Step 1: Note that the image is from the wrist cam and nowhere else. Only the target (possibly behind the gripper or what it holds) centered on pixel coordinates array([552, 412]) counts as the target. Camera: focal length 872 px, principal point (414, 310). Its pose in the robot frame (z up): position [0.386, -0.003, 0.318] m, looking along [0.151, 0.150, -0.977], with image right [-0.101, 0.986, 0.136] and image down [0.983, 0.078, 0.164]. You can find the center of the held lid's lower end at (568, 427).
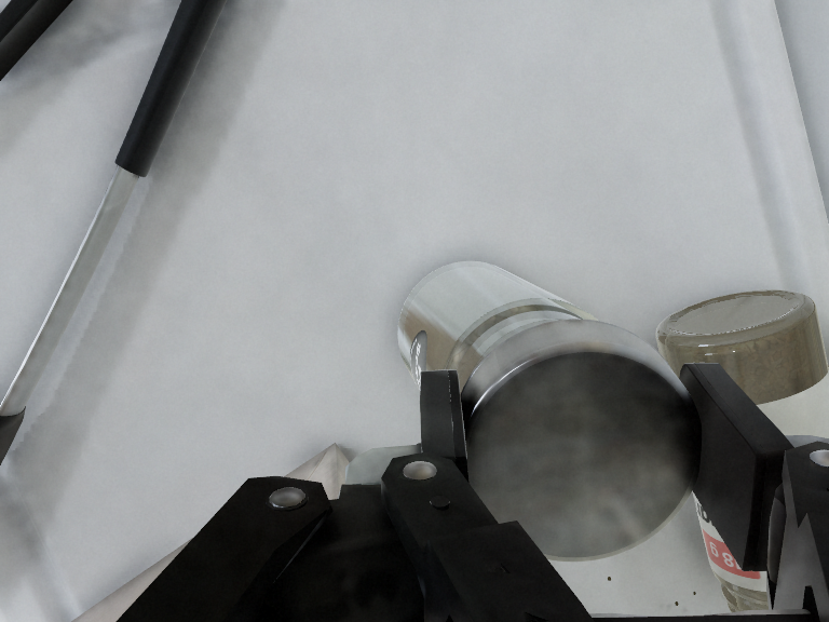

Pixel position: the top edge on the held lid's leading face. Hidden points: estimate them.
(575, 317)
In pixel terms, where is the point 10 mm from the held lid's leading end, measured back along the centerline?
(578, 451)
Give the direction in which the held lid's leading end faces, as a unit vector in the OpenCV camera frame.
[-0.01, -0.32, 0.95]
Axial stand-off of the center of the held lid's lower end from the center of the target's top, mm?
9.4 mm
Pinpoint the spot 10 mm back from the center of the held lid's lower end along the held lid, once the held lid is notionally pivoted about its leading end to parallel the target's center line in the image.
(585, 443)
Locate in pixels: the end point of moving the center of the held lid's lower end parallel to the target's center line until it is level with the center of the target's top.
(554, 413)
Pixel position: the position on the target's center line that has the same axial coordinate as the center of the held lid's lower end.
(567, 426)
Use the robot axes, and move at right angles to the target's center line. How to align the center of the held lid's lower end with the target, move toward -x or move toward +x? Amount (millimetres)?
-x, 0.1 mm
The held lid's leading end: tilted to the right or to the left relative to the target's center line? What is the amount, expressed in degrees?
Right, 6.9°
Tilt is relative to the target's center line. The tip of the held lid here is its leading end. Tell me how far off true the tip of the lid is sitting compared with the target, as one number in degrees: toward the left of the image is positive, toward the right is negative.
-6.9°
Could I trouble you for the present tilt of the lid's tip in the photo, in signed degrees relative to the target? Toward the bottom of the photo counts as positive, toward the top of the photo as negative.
-9.0°
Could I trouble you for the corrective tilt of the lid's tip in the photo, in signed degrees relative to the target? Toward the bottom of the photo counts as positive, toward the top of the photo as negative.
+9.0°
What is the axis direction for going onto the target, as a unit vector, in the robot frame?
[0.00, 0.00, -1.00]
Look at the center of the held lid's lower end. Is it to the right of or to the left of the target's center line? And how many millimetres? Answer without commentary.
Right, 0.3 mm
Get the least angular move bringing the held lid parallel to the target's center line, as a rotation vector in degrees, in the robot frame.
[-6, -10, 0]
